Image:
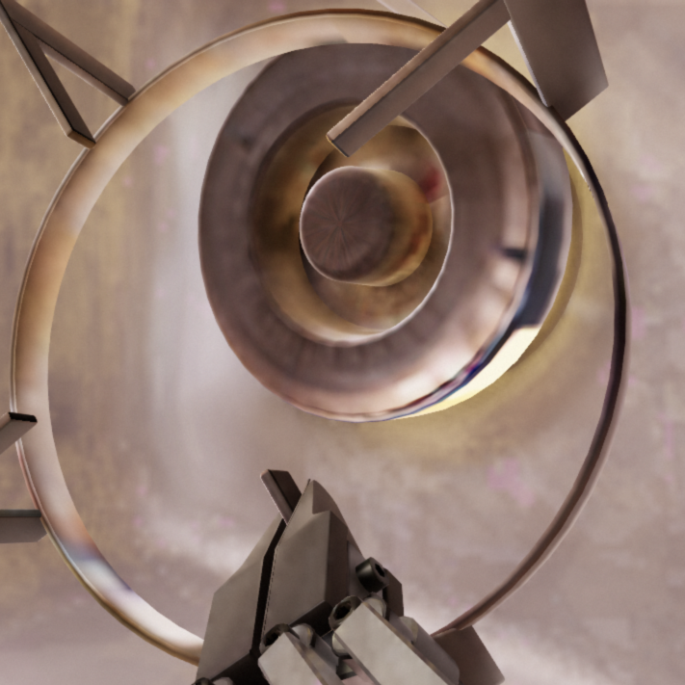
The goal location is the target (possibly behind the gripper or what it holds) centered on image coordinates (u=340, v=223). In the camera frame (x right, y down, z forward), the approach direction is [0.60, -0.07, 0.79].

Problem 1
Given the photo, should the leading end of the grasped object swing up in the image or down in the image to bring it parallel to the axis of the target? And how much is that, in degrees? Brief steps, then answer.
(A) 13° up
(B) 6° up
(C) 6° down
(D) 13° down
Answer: Leading end at [289, 339]
50 mm back along its center line: [199, 303]
If it were straight, that would be at [169, 348]
The difference has a component of 46.4 px up in the image
At about 4.13 px/mm, that's 46.4 / 4.13 = 11.2 mm
Its back end leans asin(11.2 / 50) = 13° that way, so its leading end points down in the image
Answer: A
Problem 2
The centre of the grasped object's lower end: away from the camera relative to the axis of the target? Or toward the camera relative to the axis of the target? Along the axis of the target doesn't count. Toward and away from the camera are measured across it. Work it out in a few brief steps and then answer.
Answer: Leading end at [289, 339], target at [340, 223]
Gap along the axis ≈ 61.8 mm
Pushed straight on, it lands at [395, 332]
Its miss has a component of 59.8 px toward the camera
Scale that way ≈ 2.45 px/mm
Offset = 59.8 / 2.45 = 24.4 mm
Answer: toward
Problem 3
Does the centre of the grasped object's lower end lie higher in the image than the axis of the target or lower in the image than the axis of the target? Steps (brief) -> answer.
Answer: Leading end at [289, 339], target at [340, 223]
Gap along the axis ≈ 61.8 mm
Pushed straight on, it lands at [395, 332]
Its miss has a component of 107.4 px down in the image
Scale that way ≈ 2.87 px/mm
Offset = 107.4 / 2.87 = 37.4 mm
Answer: lower
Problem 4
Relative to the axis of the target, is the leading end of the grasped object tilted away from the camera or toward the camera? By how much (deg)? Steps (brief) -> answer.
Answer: If it were straight, the grasped object would be seen about 36° from end-on
It's seen about 28° from end-on
Its back end leans 36 - 28 = 8° toward the camera, so its leading end points away from the camera
Answer: away, 8°
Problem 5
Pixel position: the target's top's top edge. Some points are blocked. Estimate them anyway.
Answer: [346, 61]
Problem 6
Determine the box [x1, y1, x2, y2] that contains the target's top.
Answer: [220, 61, 487, 379]
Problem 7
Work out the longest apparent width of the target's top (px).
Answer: 319 px
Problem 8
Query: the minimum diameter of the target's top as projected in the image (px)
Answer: 264 px
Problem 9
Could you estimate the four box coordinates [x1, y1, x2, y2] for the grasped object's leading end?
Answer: [42, 35, 631, 672]
